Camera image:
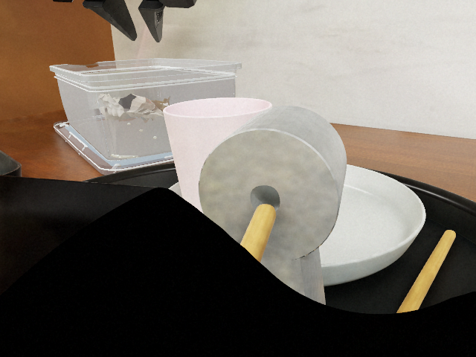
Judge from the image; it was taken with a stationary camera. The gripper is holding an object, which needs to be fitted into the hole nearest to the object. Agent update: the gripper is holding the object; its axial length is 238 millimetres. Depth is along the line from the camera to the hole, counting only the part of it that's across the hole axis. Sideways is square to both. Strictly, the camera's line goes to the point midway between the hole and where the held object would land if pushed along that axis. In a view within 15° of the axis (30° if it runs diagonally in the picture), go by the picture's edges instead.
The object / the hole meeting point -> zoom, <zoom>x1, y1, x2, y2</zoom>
<zoom>230, 160, 340, 270</zoom>
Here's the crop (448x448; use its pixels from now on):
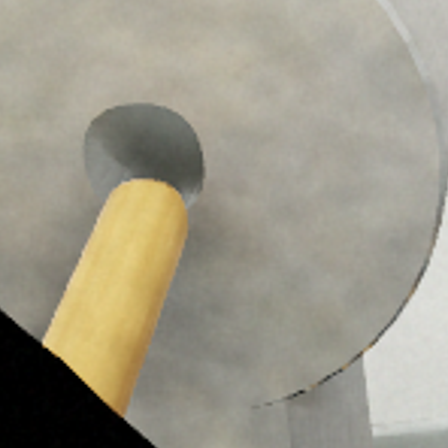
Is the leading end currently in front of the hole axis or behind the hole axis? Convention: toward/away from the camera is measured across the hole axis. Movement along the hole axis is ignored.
Behind
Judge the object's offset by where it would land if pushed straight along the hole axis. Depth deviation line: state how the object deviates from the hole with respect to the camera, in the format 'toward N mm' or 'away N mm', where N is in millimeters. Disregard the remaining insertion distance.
away 3.1 mm
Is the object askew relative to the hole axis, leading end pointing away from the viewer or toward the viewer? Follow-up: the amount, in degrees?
Toward, 9°
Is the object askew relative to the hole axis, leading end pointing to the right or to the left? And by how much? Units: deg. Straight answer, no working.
Left, 5°
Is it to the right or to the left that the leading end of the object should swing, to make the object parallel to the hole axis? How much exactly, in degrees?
Right, 5°
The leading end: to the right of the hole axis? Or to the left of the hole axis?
Right
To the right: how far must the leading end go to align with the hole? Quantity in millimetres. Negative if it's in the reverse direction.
-2.5
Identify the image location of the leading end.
(150, 207)
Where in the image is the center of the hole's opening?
(143, 161)
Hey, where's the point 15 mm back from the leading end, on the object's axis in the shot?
(106, 319)
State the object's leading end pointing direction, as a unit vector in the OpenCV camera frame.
[0.28, -0.50, 0.82]
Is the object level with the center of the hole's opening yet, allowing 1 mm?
Yes
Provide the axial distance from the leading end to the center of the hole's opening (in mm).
0.5 mm
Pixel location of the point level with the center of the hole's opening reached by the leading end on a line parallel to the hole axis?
(152, 205)
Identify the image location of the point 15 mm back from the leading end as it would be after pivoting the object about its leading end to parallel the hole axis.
(104, 289)
